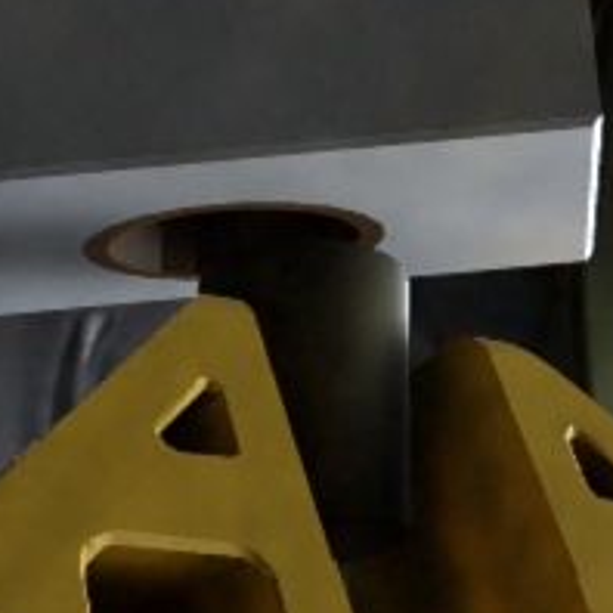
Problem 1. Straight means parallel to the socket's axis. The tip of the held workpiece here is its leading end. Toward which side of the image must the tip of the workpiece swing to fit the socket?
Left
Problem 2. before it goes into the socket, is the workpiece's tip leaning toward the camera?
no
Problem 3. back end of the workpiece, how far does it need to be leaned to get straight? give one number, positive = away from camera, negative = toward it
+7.9°
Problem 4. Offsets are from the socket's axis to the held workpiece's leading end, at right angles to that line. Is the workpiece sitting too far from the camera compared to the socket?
Yes
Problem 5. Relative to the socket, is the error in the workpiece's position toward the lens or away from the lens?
Away from the lens
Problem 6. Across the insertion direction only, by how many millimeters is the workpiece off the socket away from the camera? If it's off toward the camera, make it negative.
+2.9 mm
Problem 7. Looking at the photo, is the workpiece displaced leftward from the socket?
No
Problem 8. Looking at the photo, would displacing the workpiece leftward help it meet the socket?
Yes
